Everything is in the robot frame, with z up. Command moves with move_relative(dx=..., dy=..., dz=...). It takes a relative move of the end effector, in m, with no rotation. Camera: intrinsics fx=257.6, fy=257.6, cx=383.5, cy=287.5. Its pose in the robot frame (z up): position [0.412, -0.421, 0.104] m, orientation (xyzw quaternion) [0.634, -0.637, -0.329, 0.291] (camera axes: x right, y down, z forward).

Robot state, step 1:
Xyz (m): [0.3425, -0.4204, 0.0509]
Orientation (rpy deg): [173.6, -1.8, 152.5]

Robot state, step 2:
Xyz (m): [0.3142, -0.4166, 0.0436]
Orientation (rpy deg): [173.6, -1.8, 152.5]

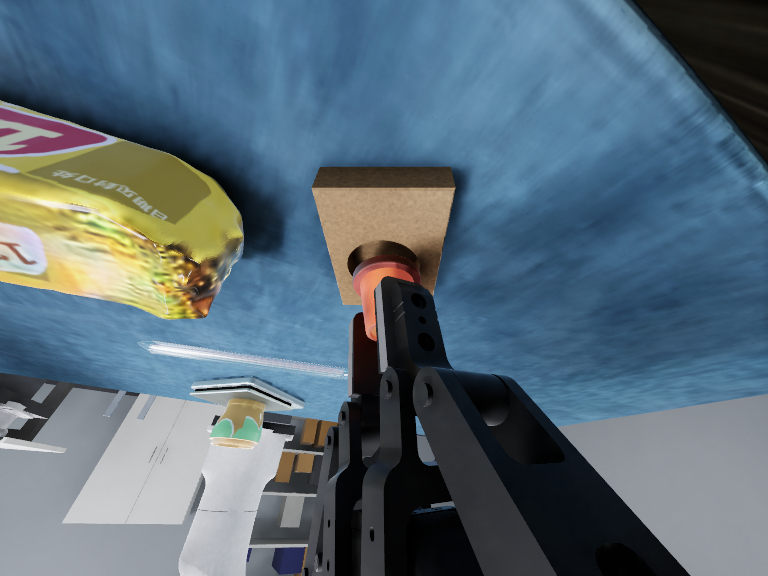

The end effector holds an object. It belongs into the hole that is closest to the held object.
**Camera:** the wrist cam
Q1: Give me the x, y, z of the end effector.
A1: [0.3142, -0.4166, 0.0436]
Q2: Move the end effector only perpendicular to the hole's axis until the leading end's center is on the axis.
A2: move_relative(dx=0.0033, dy=0.0017, dz=0.0000)
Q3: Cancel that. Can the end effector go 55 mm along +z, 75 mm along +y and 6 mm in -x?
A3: move_relative(dx=-0.0060, dy=0.0750, dz=0.0550)
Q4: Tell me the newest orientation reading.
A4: [173.6, -1.8, 152.5]
